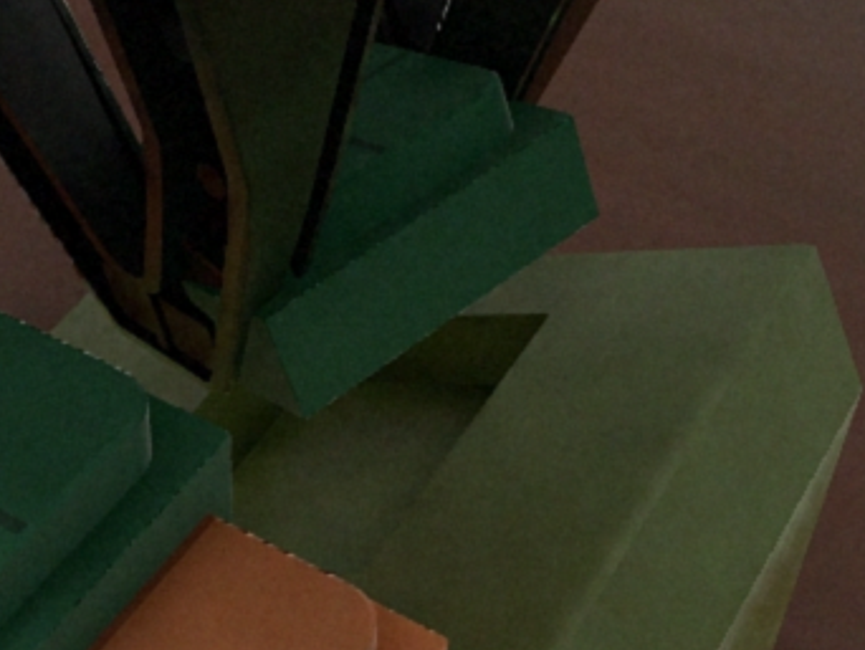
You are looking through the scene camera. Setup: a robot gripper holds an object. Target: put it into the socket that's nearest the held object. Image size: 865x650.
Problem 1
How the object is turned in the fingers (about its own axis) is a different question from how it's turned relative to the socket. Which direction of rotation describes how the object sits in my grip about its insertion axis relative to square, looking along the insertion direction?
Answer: Clockwise
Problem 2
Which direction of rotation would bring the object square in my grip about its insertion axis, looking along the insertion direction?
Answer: Counterclockwise
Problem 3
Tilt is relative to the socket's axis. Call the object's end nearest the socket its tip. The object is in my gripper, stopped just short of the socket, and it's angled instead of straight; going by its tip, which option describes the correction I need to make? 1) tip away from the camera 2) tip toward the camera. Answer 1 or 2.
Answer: 2
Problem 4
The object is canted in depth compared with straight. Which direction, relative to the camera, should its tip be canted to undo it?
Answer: Toward the camera
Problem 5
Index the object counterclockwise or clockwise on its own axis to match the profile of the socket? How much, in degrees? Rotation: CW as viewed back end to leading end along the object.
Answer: 19.8 degrees counterclockwise
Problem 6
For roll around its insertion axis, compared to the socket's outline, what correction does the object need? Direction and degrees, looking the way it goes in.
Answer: Counterclockwise 19.8°
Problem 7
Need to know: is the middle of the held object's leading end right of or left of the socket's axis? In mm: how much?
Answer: 9 mm right
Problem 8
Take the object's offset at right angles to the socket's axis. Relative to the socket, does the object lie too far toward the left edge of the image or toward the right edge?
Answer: It lies too far toward the right edge.
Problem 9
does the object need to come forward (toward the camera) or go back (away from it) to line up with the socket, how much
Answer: back, 5 mm
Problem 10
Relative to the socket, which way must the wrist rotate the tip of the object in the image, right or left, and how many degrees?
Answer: Right, 5.8 degrees
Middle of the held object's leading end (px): [346, 268]
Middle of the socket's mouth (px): [311, 430]
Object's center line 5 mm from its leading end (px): [328, 218]
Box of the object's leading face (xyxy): [112, 146, 601, 420]
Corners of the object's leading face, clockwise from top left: [112, 316], [379, 146], [601, 215], [305, 420]
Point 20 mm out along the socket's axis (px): [215, 255]
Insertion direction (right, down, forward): [0.41, 0.75, 0.52]
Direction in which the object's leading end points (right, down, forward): [0.31, 0.78, 0.55]
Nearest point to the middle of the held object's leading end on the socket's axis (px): [237, 295]
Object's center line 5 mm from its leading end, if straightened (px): [322, 219]
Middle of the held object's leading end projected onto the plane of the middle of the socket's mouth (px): [417, 408]
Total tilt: 6.1 degrees
